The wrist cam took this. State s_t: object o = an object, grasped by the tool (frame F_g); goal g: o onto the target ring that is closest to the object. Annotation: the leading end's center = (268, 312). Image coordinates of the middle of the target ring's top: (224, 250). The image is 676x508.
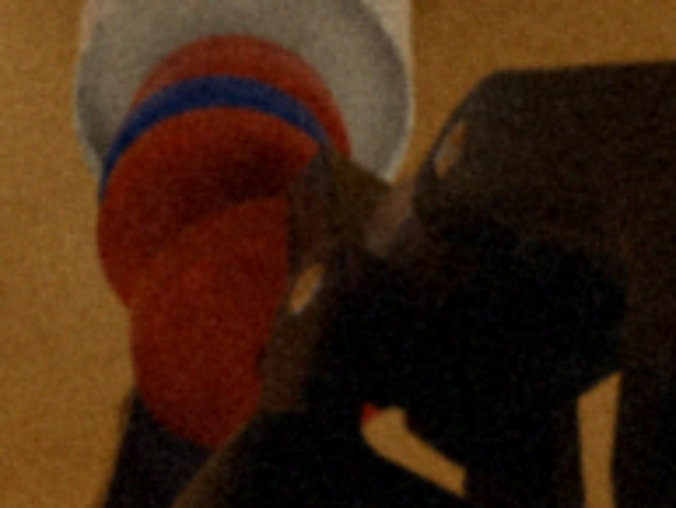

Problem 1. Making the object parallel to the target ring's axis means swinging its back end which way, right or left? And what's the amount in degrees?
12° left
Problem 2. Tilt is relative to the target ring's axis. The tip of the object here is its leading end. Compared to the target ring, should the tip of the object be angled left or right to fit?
Right.
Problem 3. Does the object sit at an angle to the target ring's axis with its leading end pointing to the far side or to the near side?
Near side
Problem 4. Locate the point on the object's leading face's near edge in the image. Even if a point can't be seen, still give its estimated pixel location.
(276, 191)
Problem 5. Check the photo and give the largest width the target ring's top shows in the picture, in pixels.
258
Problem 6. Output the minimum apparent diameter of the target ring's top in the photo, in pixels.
215
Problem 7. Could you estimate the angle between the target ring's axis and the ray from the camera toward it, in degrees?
32
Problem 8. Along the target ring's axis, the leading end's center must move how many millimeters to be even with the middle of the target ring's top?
15.4 mm
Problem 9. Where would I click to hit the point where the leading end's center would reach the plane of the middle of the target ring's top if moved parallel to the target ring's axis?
(268, 251)
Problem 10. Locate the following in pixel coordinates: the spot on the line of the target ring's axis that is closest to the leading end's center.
(220, 311)
